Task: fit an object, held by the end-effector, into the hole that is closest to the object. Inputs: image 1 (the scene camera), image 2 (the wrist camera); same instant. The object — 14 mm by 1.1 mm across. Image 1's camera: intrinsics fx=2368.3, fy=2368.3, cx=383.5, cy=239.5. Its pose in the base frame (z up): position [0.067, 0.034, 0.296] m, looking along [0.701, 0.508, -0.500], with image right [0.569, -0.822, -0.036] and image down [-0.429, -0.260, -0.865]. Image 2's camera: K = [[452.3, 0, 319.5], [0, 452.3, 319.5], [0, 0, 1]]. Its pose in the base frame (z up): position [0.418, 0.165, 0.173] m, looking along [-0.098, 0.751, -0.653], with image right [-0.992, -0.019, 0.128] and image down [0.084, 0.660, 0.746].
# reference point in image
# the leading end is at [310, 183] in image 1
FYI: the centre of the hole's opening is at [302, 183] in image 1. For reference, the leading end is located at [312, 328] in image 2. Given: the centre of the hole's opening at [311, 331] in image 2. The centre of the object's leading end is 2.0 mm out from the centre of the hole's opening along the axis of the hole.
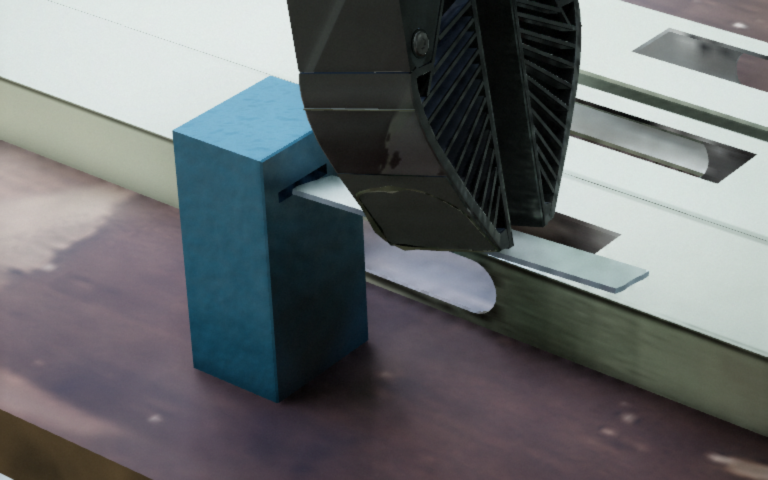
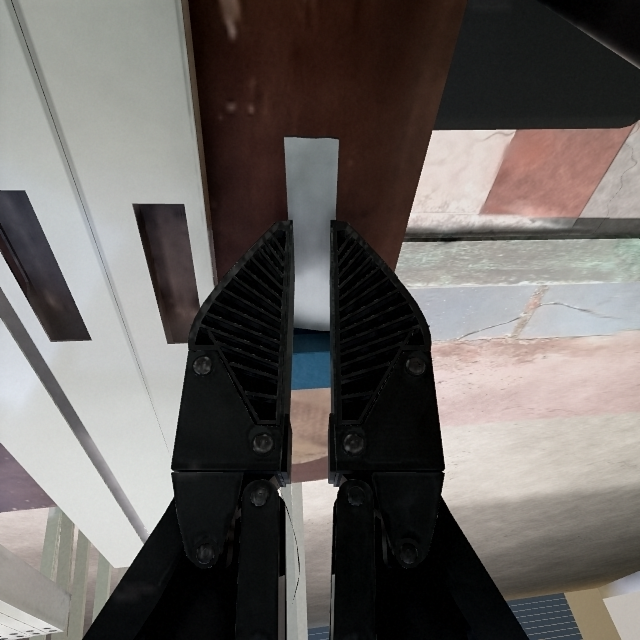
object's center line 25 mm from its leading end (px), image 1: [411, 214]
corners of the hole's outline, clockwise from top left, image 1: [278, 192], [326, 163], [327, 173], [278, 203]
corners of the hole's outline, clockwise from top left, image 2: [291, 329], [331, 328], [332, 332], [292, 334]
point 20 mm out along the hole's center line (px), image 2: [315, 294]
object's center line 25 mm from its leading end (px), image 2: [312, 280]
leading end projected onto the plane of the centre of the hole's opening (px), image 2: [311, 332]
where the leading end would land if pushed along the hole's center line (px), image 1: [302, 181]
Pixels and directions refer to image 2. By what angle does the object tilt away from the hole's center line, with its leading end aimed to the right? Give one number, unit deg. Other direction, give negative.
4
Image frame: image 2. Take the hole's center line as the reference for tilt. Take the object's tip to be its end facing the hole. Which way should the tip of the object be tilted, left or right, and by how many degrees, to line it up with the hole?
Left, 4 degrees
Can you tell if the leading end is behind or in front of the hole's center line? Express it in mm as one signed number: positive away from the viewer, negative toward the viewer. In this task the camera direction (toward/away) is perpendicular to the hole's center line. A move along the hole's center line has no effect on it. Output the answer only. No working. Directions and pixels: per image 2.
-0.4
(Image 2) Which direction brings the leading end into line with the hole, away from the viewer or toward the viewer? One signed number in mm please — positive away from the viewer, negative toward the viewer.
0.4
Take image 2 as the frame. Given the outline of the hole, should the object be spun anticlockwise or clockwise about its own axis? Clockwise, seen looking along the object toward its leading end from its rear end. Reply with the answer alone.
anticlockwise
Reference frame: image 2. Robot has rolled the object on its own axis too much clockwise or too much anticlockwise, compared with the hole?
clockwise
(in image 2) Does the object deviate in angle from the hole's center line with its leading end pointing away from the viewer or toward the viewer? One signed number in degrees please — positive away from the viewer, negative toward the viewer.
1
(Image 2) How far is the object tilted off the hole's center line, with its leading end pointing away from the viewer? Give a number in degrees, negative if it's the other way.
1
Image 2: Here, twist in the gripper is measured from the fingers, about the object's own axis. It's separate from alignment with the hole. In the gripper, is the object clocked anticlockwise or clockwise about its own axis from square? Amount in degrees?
6 degrees clockwise
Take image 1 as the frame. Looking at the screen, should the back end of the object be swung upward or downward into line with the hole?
downward
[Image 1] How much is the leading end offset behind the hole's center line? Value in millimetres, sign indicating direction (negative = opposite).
-0.2
